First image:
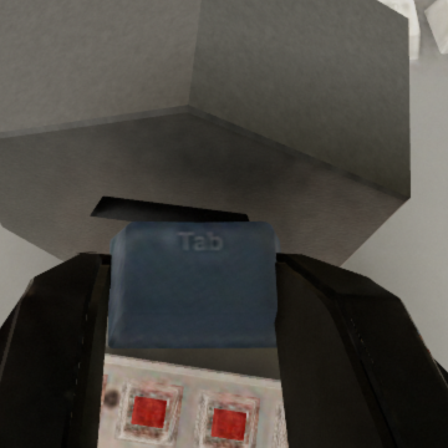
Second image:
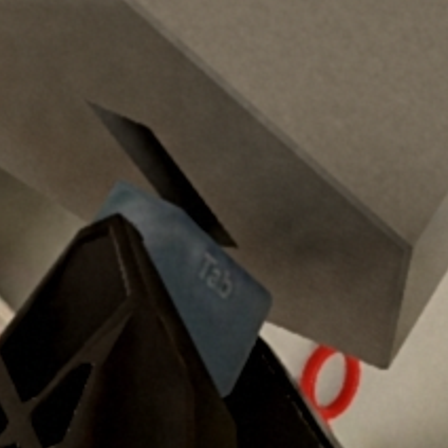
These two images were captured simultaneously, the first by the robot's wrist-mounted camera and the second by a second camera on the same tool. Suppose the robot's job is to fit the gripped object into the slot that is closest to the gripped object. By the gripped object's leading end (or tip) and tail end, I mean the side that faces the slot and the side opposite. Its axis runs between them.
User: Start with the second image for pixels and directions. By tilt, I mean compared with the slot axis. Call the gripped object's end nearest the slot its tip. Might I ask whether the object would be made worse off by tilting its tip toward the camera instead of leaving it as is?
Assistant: Yes

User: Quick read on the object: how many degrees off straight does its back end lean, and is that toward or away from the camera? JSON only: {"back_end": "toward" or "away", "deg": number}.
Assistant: {"back_end": "away", "deg": 2.2}

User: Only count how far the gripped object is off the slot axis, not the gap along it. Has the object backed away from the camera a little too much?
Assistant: No

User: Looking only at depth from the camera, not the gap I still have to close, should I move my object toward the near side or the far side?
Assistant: Toward the far side.

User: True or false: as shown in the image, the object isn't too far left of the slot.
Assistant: True

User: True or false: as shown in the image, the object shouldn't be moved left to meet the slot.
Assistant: False

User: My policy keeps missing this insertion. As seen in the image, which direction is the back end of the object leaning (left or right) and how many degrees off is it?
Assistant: Right, 8.0 degrees
